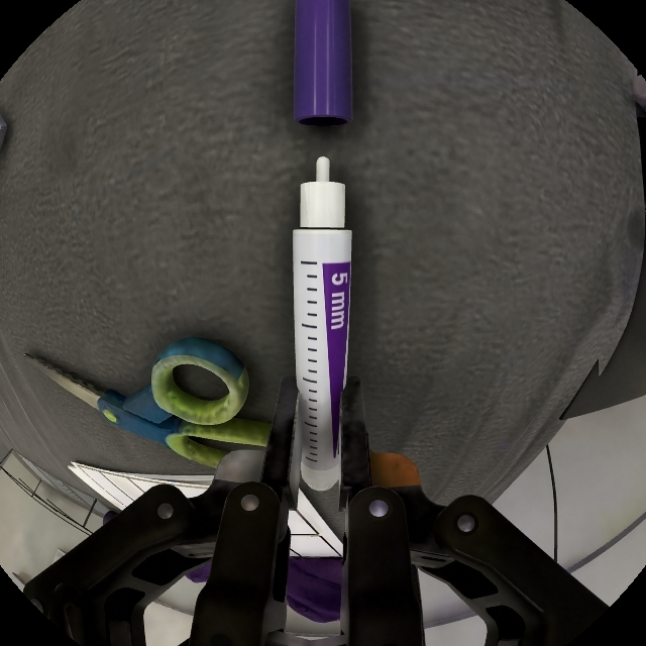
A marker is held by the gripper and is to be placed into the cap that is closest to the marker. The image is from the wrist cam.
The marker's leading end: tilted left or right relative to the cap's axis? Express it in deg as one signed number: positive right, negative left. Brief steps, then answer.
Leading end at (323, 156)
50 mm back along its center line: (321, 339)
If it were straight, that would be at (323, 325)
The difference has a component of 1.7 px left
At about 3.35 px/mm, that's 1.7 / 3.35 = 0.5 mm
Its back end leans asin(0.5 / 50) = 1° that way, so its leading end points right
Final answer: 1

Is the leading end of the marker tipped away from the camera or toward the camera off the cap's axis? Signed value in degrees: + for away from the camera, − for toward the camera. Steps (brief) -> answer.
Leading end at (323, 156)
50 mm back along its center line: (321, 339)
If it were straight, that would be at (323, 325)
The difference has a component of 16.4 px toward the camera
At about 1.77 px/mm, that's 16.4 / 1.77 = 9.3 mm
Its back end leans asin(9.3 / 50) = 11° that way, so its leading end points away from the camera
Final answer: 11
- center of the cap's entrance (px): (323, 121)
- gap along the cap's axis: 10.0 mm
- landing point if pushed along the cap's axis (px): (323, 120)
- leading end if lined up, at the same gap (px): (323, 157)
